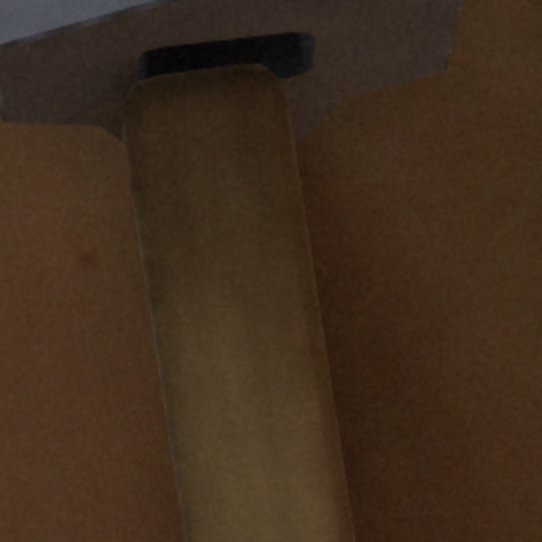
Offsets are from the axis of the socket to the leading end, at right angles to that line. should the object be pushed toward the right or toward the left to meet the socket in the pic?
toward the right
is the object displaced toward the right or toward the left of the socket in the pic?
toward the left
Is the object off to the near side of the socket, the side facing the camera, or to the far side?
far
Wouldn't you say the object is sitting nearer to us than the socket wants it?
No
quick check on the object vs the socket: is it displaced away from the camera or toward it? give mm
away from the camera, 6 mm
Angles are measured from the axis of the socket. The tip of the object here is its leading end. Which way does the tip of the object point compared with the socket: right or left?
Left
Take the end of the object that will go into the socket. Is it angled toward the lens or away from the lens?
Away from the lens
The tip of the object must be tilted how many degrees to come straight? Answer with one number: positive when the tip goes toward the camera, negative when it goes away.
+7°
